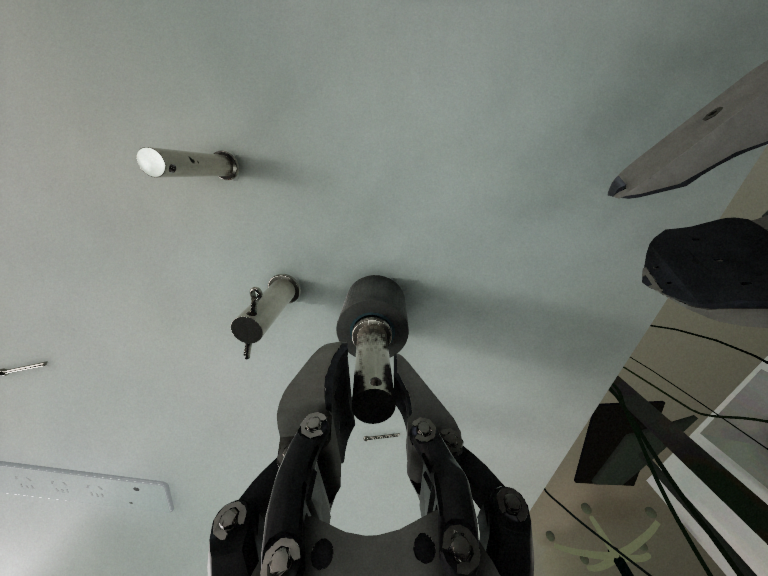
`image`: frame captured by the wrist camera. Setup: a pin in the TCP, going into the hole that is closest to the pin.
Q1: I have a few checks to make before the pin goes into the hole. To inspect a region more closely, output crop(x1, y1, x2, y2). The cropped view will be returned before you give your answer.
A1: crop(270, 270, 460, 460)
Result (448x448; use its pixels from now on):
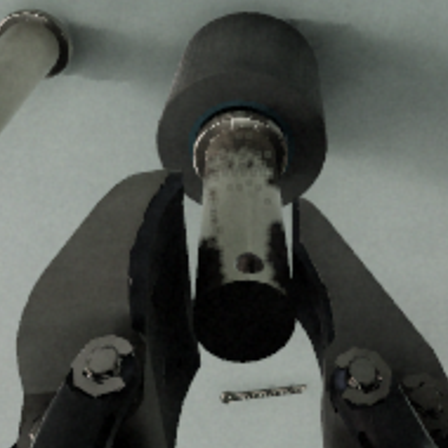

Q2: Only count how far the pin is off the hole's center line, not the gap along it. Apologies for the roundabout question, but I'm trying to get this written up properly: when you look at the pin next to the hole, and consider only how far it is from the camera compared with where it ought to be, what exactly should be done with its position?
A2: Move it farther from the camera

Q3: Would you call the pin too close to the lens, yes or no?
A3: Yes

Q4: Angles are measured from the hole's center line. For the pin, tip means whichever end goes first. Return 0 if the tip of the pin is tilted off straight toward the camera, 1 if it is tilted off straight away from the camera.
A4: 1

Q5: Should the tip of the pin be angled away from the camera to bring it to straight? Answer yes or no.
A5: no

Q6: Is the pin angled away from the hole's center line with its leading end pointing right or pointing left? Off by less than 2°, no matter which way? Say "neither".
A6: Left

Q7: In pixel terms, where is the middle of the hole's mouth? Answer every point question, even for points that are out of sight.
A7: [241, 147]

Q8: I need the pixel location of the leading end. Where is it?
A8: [240, 152]

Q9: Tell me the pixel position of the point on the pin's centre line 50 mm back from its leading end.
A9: [243, 270]

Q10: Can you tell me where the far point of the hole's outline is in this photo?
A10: [237, 185]

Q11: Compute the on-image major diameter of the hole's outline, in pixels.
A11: 94 px

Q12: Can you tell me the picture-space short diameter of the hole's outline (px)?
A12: 80 px

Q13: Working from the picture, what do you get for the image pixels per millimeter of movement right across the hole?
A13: 3.4

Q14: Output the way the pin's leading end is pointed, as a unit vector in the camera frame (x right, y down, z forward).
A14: [-0.05, -0.33, 0.94]

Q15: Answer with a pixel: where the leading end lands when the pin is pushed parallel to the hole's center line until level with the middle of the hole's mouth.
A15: [241, 141]

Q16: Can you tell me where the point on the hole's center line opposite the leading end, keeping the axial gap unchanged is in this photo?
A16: [240, 157]
